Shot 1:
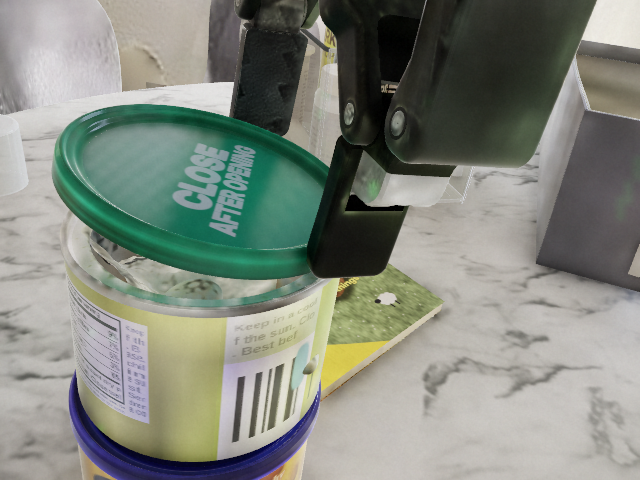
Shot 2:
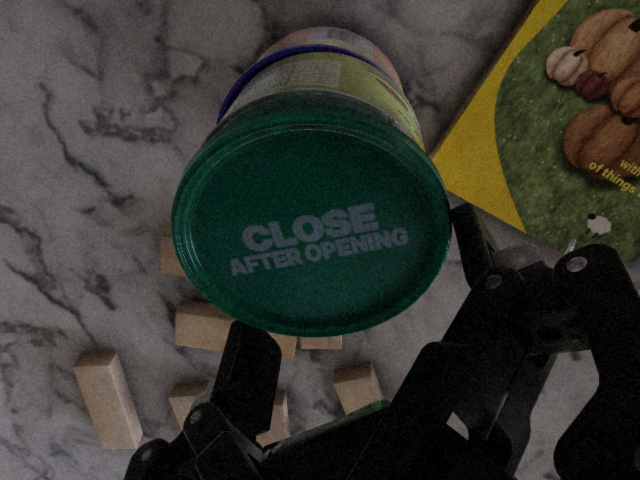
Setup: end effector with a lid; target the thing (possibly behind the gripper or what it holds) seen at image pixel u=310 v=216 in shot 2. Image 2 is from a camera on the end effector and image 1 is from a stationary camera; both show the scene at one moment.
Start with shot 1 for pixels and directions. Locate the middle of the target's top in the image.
(210, 222)
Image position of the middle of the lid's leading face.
(211, 189)
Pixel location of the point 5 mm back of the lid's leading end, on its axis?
(215, 175)
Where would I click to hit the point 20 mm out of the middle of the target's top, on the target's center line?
(212, 162)
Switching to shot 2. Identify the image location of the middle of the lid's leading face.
(311, 229)
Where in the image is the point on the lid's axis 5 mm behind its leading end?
(311, 239)
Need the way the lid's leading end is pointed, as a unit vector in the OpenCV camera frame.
[0.01, -0.62, 0.78]
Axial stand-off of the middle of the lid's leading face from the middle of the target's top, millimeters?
10.5 mm
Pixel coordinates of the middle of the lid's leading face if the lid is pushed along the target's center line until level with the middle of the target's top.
(314, 215)
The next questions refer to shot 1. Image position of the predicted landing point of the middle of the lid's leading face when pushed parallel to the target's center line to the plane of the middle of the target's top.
(211, 220)
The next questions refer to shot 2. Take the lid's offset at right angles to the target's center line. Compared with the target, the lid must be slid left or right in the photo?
Left
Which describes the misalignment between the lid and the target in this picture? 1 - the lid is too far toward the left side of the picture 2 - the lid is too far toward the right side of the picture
2
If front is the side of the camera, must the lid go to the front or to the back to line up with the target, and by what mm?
To the back, 0.6 mm.
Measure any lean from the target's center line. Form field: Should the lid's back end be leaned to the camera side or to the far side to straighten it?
The back end should be leaned 10.4° to the camera side.
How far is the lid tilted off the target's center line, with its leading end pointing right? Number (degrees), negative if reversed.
-4.6
